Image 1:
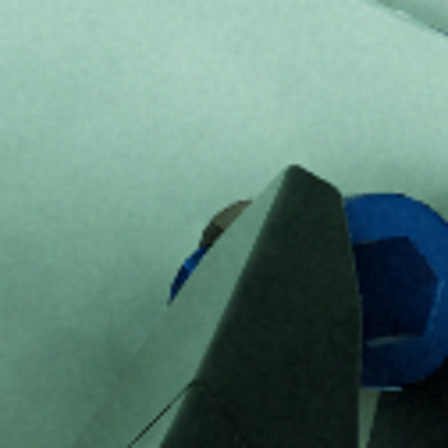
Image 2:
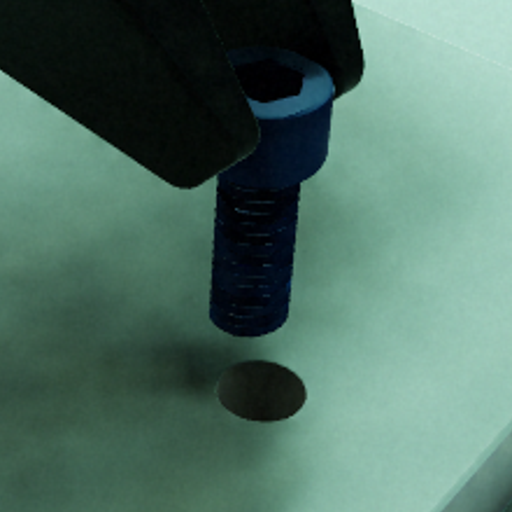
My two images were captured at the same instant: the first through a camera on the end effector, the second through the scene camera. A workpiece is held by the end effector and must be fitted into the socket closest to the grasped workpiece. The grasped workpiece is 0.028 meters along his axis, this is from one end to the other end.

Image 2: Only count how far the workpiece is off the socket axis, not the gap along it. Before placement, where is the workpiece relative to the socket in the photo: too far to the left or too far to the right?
It's too far to the left.

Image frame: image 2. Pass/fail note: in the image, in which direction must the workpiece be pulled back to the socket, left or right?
Right

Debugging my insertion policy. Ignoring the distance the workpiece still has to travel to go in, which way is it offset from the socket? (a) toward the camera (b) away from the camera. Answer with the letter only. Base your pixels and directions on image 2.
b

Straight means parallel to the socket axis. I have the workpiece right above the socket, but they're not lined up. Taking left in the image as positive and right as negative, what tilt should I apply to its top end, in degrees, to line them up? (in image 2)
-2°

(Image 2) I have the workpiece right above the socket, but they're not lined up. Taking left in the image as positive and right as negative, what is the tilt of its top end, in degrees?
2°

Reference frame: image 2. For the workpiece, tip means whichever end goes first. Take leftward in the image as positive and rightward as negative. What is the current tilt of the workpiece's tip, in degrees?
-2°
